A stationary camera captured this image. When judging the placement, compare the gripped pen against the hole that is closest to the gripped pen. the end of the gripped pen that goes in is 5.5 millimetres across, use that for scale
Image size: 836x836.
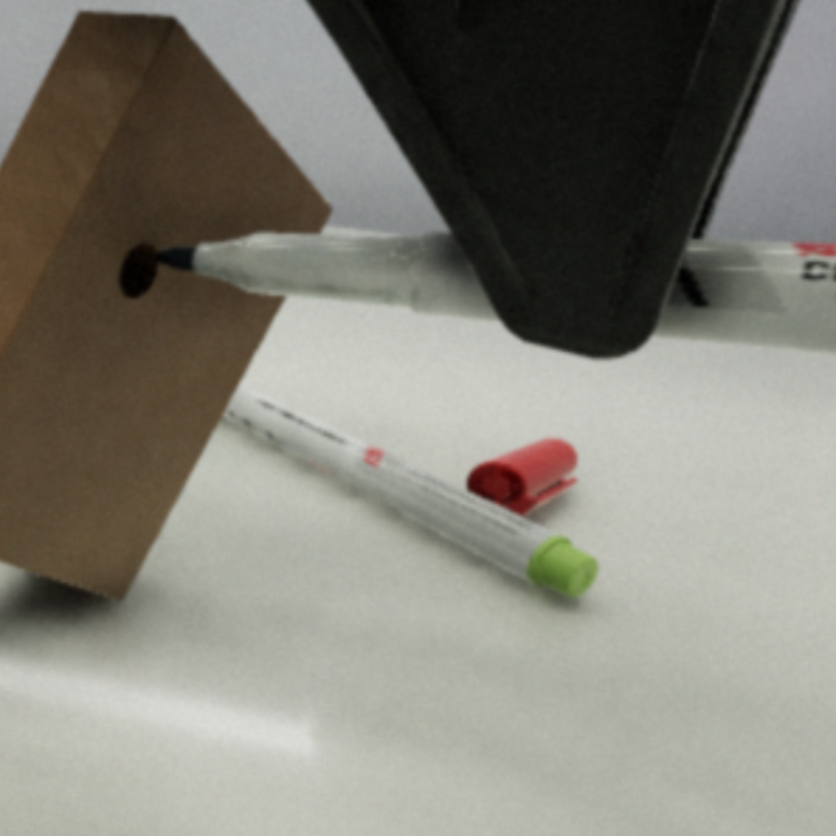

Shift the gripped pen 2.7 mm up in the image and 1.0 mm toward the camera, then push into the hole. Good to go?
No. That move goes the wrong way. Tilt the gripped pen's rear end 11° down in the image and 9° toward the camera, pivoting on its leading end. Shift the gripped pen 2.7 mm down in the image and 1.0 mm toward the camera. Then slide it straight in.

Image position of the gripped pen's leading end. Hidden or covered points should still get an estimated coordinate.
(155,256)

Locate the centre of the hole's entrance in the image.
(139,270)

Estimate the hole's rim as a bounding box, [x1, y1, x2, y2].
[119, 242, 158, 298]

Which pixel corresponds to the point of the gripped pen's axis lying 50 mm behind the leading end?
(561,282)

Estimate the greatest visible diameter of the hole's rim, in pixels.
58 px

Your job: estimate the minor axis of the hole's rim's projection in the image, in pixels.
36 px

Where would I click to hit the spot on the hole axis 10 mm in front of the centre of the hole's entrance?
(194,287)

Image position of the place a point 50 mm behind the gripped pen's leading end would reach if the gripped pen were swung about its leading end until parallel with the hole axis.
(515,360)

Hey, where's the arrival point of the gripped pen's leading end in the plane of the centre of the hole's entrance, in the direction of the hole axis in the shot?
(149,254)

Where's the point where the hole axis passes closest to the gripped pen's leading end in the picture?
(145,272)
